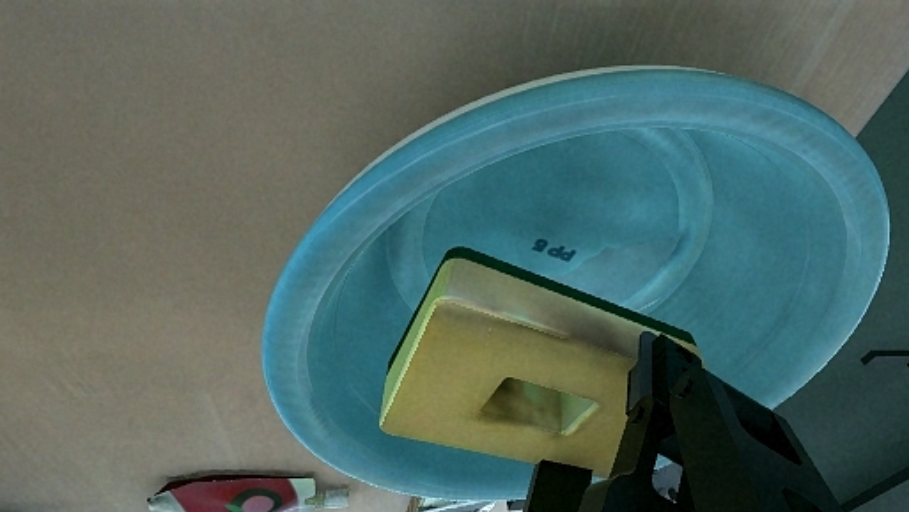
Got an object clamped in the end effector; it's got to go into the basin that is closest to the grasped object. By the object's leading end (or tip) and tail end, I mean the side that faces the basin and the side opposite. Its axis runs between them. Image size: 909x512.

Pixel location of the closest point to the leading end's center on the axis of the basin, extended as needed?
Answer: (598, 378)

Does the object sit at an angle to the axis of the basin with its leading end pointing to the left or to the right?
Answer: right

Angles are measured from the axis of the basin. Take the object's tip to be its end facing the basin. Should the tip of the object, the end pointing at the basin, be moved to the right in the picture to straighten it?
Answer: No

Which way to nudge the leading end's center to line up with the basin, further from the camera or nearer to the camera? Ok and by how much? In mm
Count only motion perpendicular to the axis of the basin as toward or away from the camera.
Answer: further, 30 mm

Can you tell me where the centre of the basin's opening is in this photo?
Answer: (593, 362)

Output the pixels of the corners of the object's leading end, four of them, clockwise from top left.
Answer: (450, 236), (697, 334), (603, 423), (385, 367)

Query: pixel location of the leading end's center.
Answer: (543, 350)

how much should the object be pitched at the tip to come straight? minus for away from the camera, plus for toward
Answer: +6°

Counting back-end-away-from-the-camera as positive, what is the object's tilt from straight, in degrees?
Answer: -6 degrees

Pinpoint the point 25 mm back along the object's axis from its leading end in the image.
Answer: (548, 405)

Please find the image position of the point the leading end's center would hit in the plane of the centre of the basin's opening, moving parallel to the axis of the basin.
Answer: (539, 333)

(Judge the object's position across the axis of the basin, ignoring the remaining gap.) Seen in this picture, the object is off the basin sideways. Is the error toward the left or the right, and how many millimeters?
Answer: Toward the left, 18 mm

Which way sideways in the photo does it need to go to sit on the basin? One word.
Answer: right

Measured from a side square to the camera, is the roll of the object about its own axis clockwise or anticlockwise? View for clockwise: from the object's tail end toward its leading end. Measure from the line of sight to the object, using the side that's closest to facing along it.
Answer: clockwise
